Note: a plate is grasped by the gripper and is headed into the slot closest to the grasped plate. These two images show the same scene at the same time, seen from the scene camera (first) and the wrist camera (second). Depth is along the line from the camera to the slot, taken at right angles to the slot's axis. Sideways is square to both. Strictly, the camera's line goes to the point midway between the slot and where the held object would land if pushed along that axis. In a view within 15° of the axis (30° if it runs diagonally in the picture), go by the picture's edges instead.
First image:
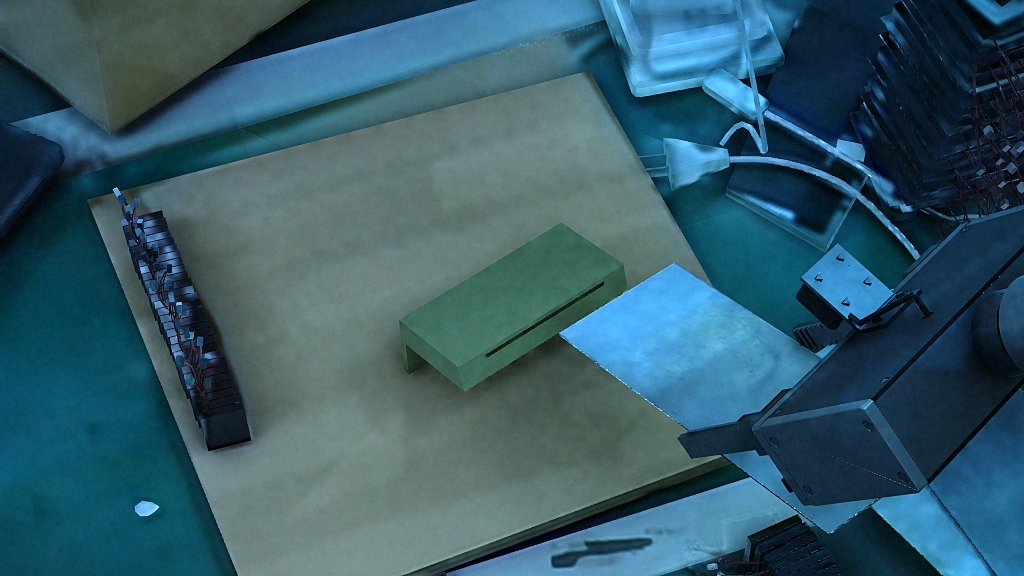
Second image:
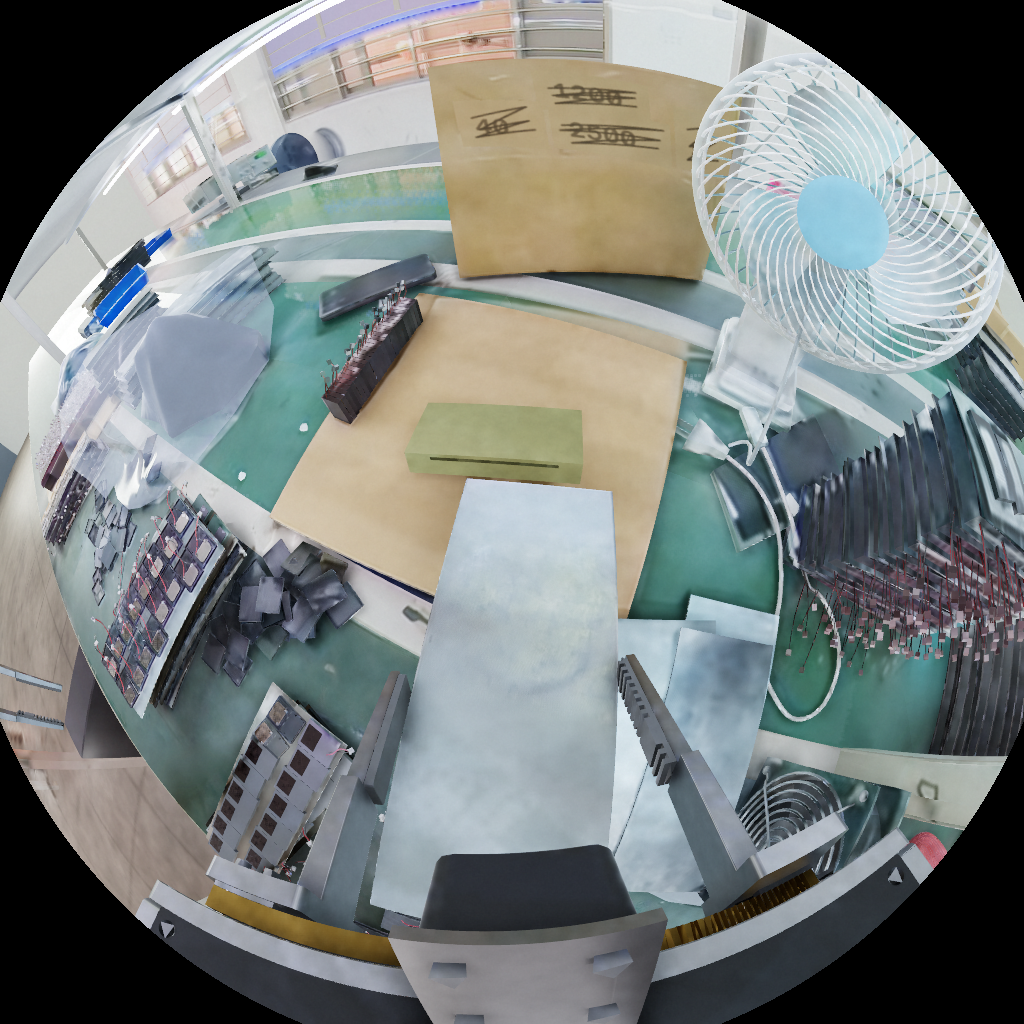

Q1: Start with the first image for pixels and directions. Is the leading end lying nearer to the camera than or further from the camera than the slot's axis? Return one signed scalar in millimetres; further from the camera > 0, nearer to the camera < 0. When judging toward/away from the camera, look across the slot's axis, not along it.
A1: 6.4
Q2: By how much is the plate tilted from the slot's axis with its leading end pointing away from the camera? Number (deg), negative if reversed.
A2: 0
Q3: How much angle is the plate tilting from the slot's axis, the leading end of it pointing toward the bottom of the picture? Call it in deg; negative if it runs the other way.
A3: 0
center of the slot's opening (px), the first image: (545, 319)
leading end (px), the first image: (617, 298)
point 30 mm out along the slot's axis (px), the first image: (579, 344)
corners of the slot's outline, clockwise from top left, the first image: (485, 354), (603, 281), (604, 284), (486, 358)
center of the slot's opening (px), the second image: (492, 462)
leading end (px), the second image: (539, 485)
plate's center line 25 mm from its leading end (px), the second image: (535, 521)
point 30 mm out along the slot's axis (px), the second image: (484, 498)
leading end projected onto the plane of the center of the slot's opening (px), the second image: (542, 451)
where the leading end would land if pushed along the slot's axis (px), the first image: (586, 276)
